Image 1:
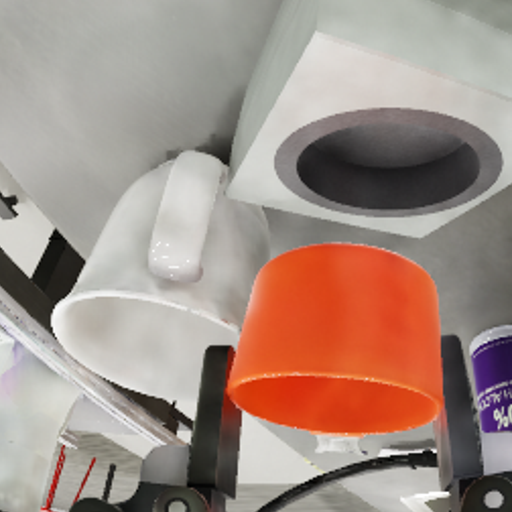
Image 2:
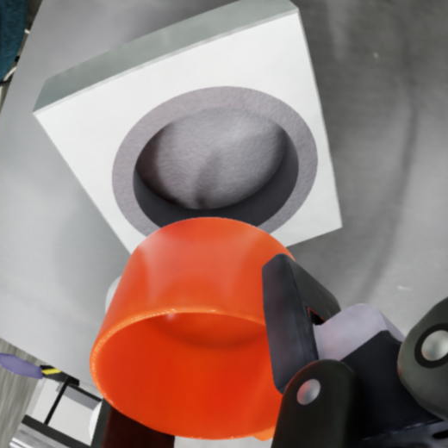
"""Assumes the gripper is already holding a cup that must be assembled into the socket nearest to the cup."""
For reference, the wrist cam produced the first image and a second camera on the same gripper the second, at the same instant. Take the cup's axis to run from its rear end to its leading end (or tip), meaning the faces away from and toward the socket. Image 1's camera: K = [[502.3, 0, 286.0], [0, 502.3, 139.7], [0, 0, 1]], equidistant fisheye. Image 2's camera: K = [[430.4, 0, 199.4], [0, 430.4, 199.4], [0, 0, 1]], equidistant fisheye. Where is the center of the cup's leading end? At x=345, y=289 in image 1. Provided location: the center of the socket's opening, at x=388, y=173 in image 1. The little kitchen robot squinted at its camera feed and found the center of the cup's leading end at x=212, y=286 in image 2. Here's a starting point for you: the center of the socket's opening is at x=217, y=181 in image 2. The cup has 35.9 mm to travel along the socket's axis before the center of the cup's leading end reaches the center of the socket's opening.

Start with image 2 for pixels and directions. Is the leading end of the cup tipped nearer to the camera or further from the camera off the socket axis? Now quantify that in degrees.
Further, 12°

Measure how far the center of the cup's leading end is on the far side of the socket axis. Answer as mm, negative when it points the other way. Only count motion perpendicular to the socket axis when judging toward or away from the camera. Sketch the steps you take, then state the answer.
Image 2: leading end at x=212, y=286, socket at x=217, y=181
Image 1: leading end at x=345, y=289, socket at x=388, y=173
Let g be the gap along the axis, d the offset away from image 2's camera, and s the offset to the right in image 2
s ≈ -8.0 mm
In image 2 it looks 29.0 mm out along the axis: 0.64 g + 0.77 d + 0.03 s = 29.0
In image 1 it looks 32.5 mm out along the axis: 0.89 g + 0.36 d + 0.29 s = 32.5
Solving: g = 35.8 mm, d = 8.2 mm
Answer: 8.2

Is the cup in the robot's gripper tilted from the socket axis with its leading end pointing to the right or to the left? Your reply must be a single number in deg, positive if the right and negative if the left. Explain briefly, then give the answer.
Leading end at x=212, y=286
30 mm back along its center line: x=205, y=370
If it were straight, that would be at x=229, y=381
The difference has a component of 20.2 px to the left
At about 4.15 px/mm, that's 20.2 / 4.15 = 4.9 mm
Its rear end leans asin(4.9 / 30) = 9° that way, so its leading end points to the right
Answer: 9

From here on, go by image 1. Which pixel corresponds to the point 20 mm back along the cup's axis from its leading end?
x=339, y=355

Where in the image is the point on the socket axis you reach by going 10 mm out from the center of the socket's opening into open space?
x=388, y=203

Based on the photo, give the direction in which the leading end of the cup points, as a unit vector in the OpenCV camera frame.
[0.14, -0.69, 0.71]

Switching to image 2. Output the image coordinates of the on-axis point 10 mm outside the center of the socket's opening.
x=222, y=201

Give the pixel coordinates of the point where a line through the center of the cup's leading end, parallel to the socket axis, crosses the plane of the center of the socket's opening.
x=198, y=203

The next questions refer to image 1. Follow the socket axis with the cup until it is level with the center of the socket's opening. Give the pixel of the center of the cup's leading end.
x=351, y=175
